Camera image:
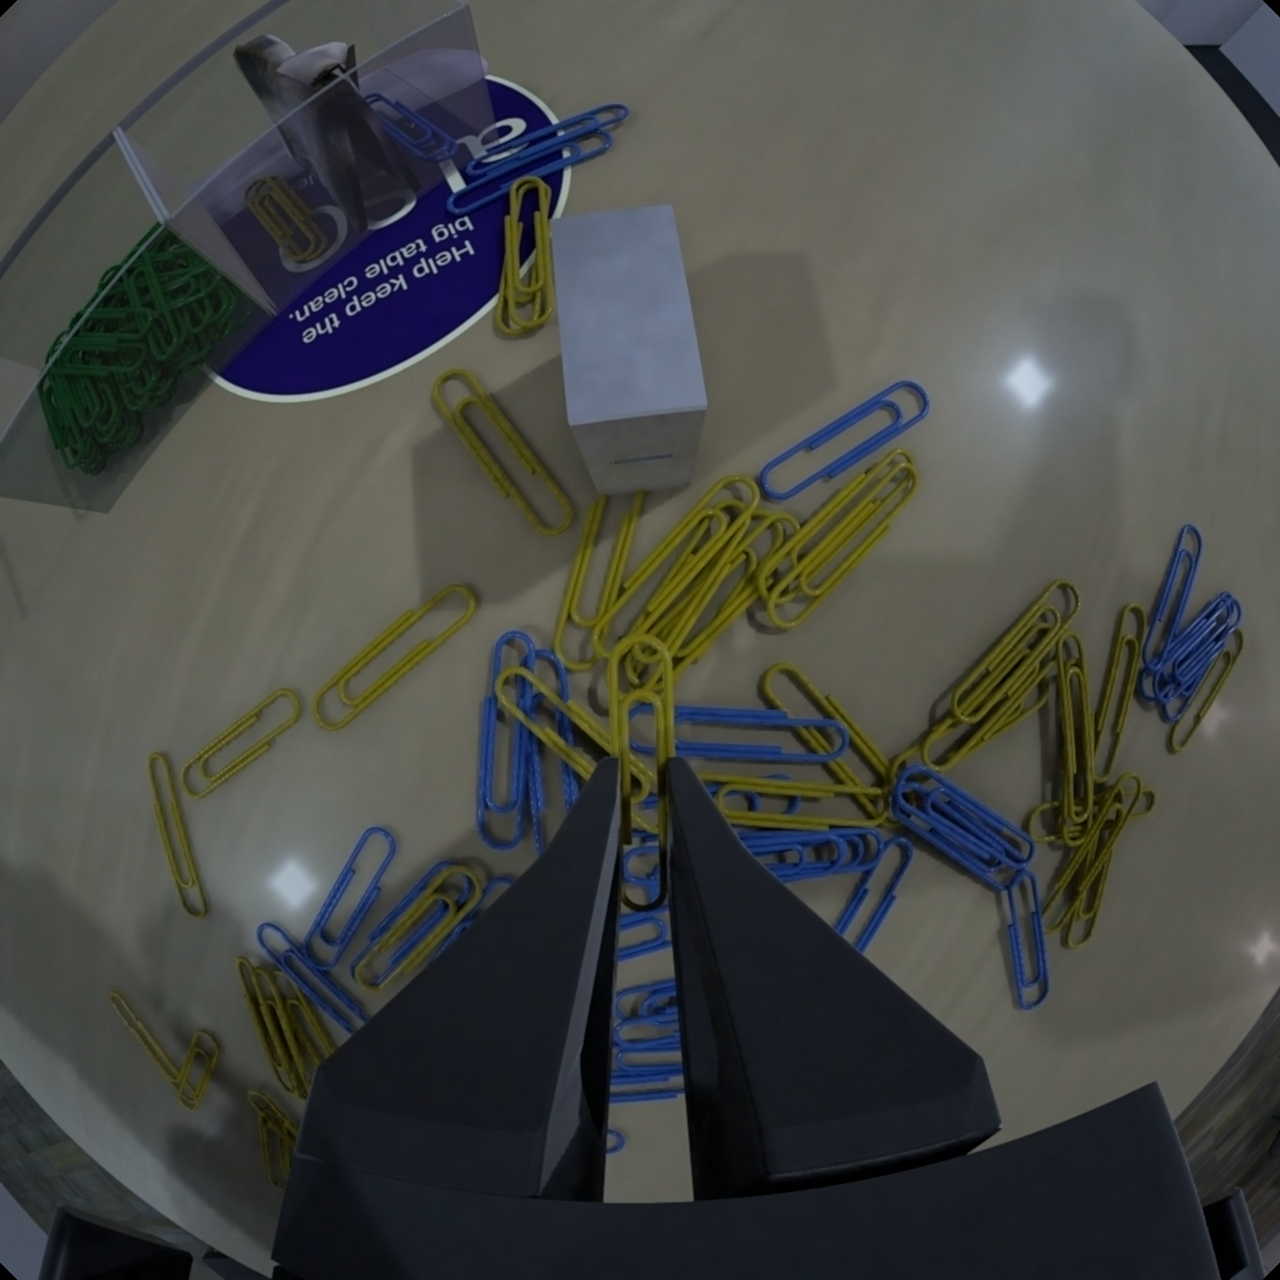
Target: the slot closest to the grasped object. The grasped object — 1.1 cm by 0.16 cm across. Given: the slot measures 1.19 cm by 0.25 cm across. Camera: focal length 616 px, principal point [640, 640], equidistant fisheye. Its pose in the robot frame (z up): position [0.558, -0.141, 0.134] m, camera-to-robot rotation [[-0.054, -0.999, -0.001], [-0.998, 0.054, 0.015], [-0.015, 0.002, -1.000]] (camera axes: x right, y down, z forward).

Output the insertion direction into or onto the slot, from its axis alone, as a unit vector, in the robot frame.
[1.00, 0.06, 0.00]
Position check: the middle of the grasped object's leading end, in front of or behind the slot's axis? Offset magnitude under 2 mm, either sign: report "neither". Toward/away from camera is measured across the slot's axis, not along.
in front
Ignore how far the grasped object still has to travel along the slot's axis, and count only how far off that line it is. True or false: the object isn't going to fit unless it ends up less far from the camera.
False
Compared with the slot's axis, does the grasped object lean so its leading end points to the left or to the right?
right
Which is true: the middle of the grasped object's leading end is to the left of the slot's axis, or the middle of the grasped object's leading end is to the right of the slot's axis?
left
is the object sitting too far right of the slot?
no
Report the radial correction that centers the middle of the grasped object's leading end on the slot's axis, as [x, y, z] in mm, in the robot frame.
[0.3, -4.1, -4.1]
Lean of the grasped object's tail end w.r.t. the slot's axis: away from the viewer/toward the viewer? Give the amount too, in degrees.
1 deg toward
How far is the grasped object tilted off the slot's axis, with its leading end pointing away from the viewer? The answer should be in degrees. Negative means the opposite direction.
1
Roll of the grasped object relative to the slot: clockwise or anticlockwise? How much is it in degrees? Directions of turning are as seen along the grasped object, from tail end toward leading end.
3 deg anticlockwise
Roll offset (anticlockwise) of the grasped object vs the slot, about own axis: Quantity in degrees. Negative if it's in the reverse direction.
3
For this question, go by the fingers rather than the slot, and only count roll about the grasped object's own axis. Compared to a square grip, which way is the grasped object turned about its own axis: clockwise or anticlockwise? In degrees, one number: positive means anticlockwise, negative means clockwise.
5
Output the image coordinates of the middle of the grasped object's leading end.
[639, 633]
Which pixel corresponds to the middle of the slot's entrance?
[641, 459]
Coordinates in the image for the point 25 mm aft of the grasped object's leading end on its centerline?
[643, 778]
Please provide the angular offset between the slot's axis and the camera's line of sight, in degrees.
73
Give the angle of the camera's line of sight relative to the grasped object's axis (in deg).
89
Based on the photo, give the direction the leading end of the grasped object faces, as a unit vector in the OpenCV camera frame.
[-0.03, -1.00, 0.01]
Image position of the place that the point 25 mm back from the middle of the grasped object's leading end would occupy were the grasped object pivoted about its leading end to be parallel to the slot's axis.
[656, 777]
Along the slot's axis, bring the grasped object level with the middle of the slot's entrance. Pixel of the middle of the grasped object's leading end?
[618, 455]
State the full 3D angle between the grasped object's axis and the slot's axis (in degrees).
5
